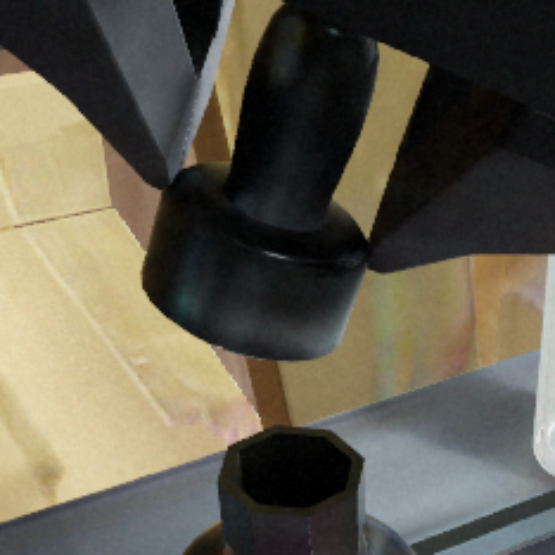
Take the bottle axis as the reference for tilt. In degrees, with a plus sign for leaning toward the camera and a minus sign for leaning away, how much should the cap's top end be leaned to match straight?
+5°

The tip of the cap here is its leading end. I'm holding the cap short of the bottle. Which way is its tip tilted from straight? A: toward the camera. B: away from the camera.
A

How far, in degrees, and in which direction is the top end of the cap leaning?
19° to the right

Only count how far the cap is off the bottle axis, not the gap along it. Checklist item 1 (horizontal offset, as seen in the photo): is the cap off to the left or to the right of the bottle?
Left

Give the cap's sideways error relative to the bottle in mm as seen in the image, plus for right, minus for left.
-4 mm

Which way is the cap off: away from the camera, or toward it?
away

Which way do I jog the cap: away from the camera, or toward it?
toward
